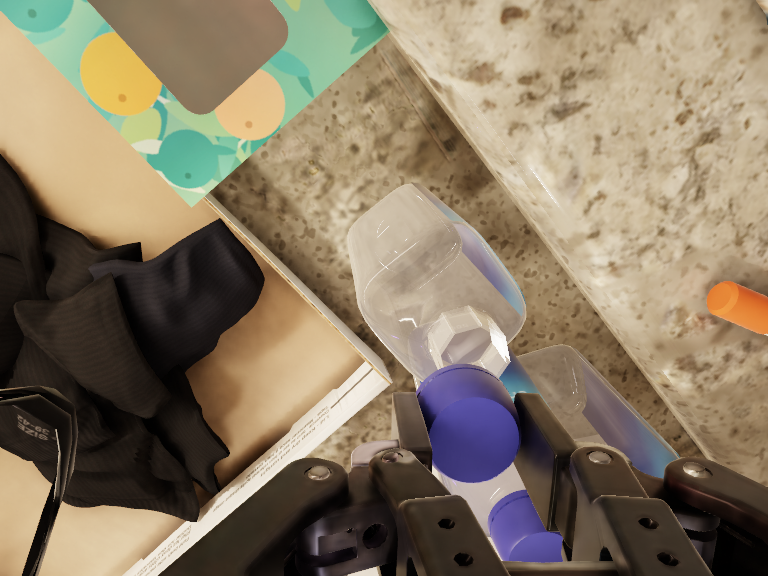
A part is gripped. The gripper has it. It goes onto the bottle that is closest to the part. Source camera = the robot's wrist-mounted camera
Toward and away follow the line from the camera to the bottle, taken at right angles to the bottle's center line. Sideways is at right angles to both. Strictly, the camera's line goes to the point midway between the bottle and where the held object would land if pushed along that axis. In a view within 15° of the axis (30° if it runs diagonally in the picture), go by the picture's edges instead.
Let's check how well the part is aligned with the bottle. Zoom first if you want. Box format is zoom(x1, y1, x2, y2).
zoom(350, 290, 550, 490)
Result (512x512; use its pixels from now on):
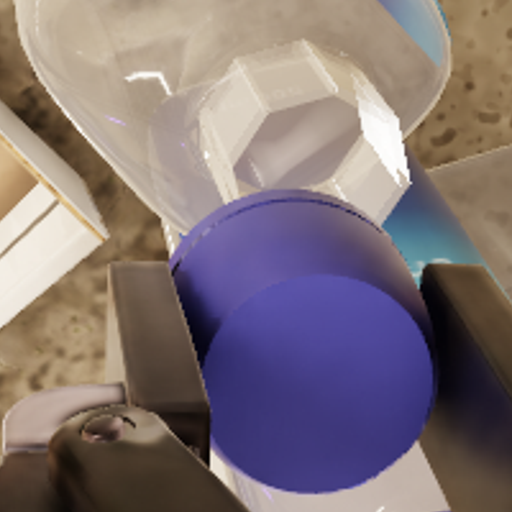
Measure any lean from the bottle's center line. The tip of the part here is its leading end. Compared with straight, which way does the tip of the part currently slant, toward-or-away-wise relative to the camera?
Away from the camera
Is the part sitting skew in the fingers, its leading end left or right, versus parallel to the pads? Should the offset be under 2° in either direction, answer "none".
none
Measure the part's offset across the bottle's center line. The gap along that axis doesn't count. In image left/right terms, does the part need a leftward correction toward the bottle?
No
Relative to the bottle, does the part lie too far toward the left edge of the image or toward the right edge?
It lies too far toward the left edge.
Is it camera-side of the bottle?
No.
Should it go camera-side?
Yes.
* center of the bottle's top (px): [317, 175]
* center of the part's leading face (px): [282, 310]
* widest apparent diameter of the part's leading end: 260 px
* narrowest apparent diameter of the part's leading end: 242 px
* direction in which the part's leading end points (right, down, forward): [-0.04, -0.16, 0.99]
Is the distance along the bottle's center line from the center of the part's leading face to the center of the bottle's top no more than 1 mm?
no
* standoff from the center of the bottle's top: 20.0 mm
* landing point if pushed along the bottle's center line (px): [248, 232]
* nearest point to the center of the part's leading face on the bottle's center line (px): [359, 247]
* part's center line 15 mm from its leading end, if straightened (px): [313, 380]
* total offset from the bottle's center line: 12.1 mm
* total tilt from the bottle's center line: 10°
